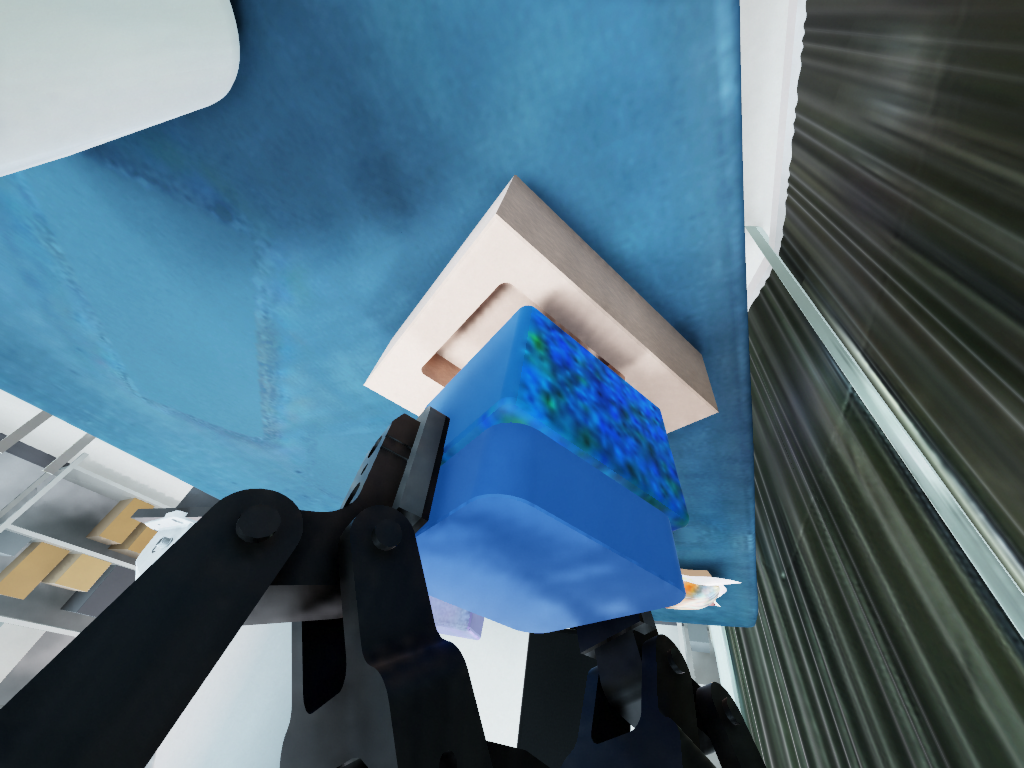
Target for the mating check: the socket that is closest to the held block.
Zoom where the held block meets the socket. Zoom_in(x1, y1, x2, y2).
zoom_in(230, 80, 800, 650)
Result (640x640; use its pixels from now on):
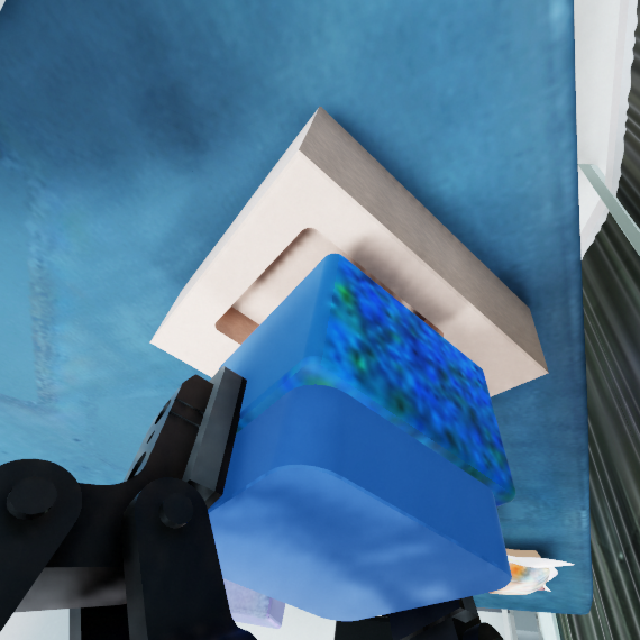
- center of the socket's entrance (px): (323, 331)
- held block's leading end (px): (344, 371)
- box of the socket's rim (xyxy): [211, 223, 447, 401]
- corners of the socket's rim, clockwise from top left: (308, 223), (447, 336), (332, 401), (211, 326)
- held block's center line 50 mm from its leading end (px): (329, 517)
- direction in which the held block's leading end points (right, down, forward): [0.12, -0.65, 0.75]
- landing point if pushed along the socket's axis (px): (351, 324)
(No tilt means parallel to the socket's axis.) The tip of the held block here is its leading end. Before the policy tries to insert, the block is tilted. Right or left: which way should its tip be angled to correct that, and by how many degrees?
Right, 1.5 degrees
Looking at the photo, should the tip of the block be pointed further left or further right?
It should be pointed further right.
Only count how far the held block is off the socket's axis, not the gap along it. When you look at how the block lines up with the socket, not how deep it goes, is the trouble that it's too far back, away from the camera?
No
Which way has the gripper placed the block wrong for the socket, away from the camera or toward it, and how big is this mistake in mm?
Toward the camera, 6.1 mm.
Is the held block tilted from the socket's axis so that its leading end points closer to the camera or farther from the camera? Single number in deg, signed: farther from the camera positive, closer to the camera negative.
6.3
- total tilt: 6.5°
